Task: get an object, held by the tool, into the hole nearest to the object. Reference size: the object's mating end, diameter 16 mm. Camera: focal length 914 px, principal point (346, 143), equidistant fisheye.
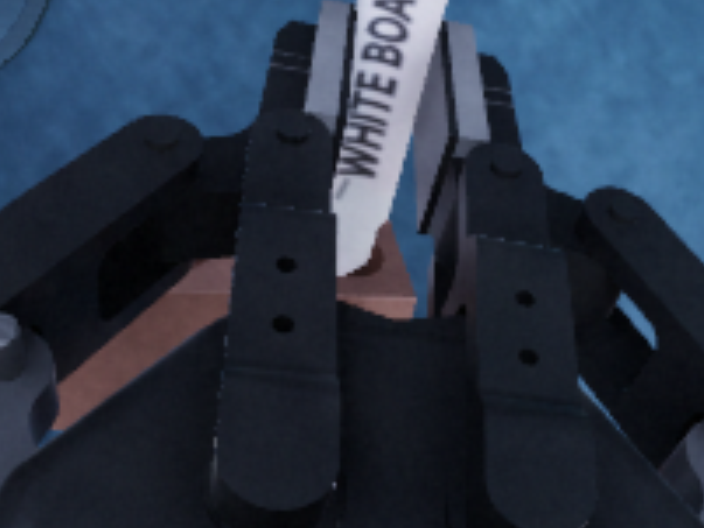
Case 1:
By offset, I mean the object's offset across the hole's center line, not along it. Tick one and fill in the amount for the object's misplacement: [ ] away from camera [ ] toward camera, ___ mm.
Toward camera, 7 mm

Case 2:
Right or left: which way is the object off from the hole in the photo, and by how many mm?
Left, 2 mm

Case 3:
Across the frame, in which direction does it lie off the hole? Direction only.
left

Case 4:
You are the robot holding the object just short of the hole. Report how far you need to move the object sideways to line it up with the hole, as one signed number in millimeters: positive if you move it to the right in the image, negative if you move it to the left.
+2 mm

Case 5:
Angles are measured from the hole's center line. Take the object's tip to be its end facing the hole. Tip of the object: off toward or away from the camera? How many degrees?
Away, 7°

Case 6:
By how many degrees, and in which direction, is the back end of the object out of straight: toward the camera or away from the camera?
7°, toward the camera

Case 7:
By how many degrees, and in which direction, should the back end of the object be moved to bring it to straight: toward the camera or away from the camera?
7°, away from the camera
